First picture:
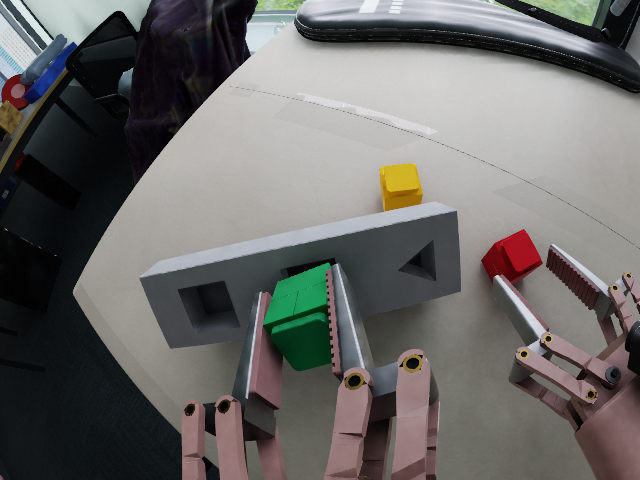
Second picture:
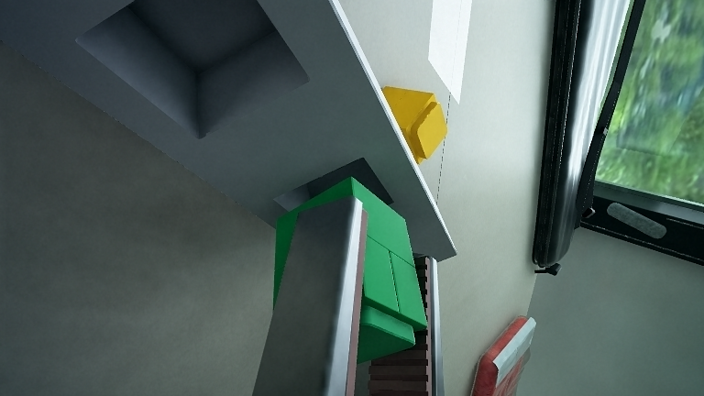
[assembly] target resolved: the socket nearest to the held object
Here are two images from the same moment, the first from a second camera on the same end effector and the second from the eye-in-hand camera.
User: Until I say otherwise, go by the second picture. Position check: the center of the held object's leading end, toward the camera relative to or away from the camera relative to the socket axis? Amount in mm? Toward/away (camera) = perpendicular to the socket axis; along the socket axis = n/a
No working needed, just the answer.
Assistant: away, 0.4 mm

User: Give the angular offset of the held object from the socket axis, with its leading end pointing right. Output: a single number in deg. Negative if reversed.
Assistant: 8

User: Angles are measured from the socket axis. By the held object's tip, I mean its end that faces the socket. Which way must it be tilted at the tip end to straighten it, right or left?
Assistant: left

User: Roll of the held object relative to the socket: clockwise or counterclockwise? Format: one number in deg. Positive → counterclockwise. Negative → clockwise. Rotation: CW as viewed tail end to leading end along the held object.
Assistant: 13

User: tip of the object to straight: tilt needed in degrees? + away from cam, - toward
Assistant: -5°

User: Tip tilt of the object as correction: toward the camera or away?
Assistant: As correction, the tip should be tilted 5° toward the camera.

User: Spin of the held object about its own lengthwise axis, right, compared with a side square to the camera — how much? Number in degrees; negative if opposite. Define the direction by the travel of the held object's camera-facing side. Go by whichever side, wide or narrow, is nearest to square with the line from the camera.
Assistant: -35
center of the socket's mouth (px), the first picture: (313, 289)
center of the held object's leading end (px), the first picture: (314, 295)
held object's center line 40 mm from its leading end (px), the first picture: (308, 342)
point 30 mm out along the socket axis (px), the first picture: (315, 314)
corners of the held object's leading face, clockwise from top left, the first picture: (277, 282), (329, 262), (351, 306), (302, 323)
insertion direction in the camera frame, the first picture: [-0.05, -0.27, 0.96]
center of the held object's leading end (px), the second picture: (342, 219)
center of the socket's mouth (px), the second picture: (338, 200)
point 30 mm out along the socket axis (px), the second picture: (358, 279)
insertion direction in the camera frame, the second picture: [-0.23, -0.81, 0.54]
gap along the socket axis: 7.6 mm
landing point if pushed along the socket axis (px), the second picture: (337, 201)
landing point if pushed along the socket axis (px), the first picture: (314, 289)
